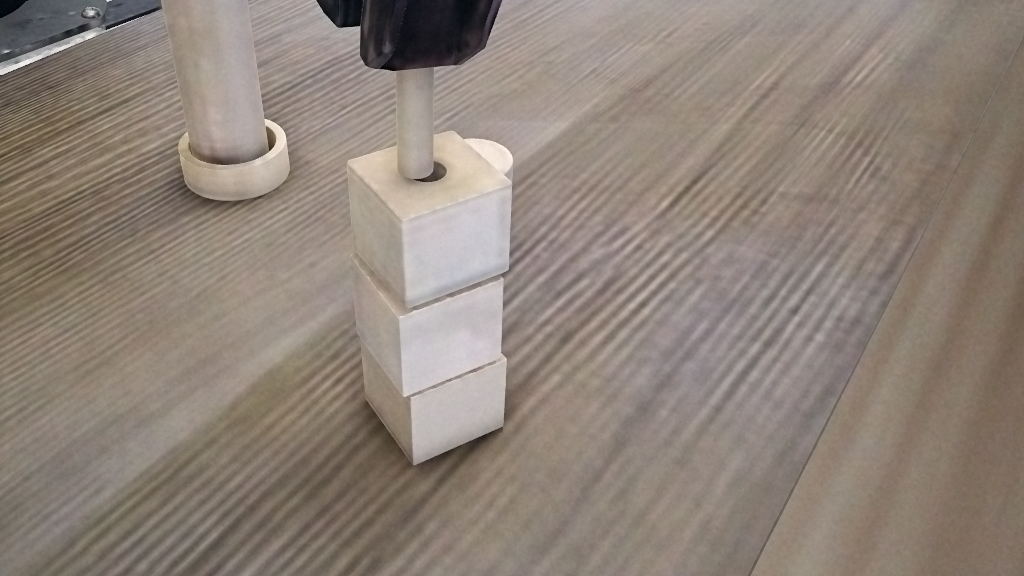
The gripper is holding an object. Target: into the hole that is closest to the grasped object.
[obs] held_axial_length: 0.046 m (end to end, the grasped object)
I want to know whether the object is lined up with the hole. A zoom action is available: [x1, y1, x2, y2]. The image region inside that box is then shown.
[310, 20, 480, 190]
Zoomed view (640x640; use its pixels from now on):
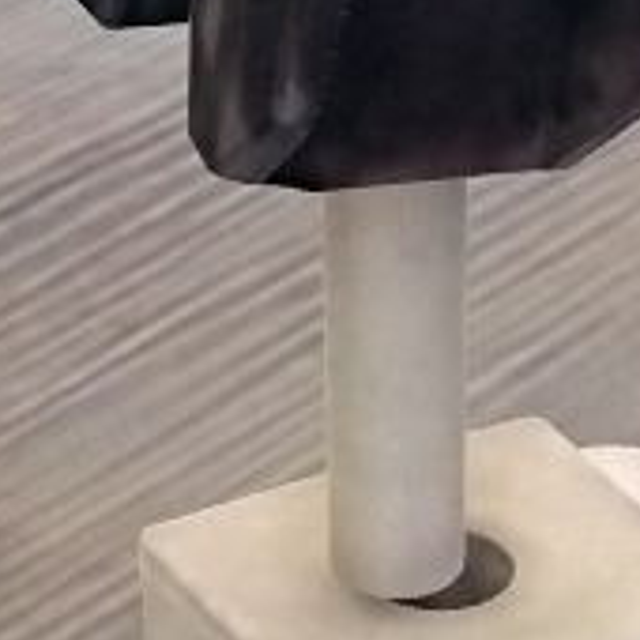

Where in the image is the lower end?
(396, 565)

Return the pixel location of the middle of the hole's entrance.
(441, 568)

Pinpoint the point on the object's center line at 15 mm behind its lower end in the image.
(395, 357)

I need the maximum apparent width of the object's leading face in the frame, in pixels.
136

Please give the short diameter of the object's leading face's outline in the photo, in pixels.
74

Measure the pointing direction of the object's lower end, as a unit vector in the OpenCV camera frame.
[-0.06, 0.77, 0.64]

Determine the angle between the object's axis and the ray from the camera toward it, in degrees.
57.2

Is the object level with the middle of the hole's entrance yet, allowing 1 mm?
yes

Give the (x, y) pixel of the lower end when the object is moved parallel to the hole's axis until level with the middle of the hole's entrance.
(397, 574)

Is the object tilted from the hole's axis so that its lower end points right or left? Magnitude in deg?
1.3° left

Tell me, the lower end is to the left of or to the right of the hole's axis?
left
